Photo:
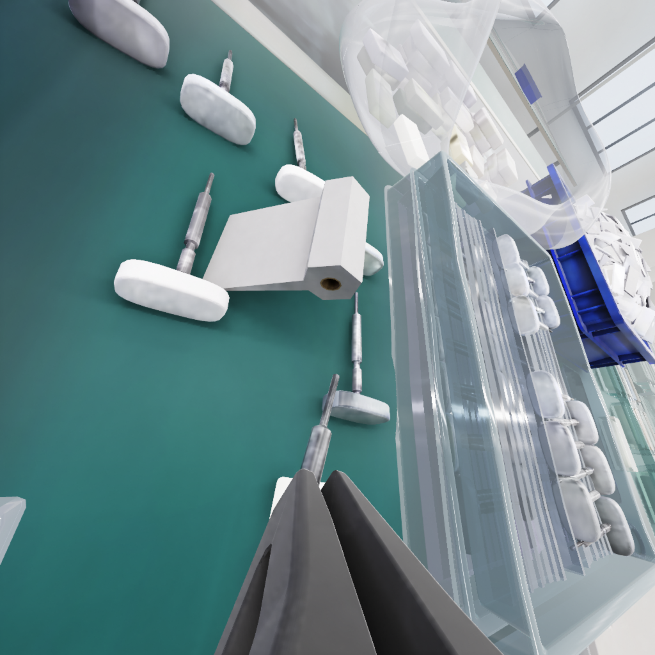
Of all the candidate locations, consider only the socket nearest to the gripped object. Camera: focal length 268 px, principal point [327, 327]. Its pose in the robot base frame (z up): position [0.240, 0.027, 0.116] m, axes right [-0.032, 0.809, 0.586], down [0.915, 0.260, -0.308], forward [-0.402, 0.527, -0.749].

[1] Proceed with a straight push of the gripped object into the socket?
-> Not yet. Tilt the gripped object's back end 8° right and 13° to the far side, pivoting on its leading end. Shift the gripped object 6.3 mm left and 4.4 mm to the near side. Then guide it straight in.
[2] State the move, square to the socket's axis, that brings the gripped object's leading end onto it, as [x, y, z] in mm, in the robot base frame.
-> [-0.9, -7.6, 0.2]
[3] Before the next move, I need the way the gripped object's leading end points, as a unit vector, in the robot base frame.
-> [-0.93, 0.35, -0.12]
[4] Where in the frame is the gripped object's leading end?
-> [336, 374]
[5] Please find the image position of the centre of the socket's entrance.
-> [330, 284]
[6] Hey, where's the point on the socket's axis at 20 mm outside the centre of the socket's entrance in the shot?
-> [323, 331]
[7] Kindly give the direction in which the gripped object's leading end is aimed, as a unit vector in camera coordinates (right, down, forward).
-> [0.24, -0.72, 0.65]
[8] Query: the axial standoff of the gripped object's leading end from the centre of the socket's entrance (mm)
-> 33.1
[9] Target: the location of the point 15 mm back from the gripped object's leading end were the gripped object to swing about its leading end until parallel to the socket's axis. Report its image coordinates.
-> [331, 421]
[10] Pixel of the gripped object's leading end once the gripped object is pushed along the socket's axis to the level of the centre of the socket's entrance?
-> [346, 293]
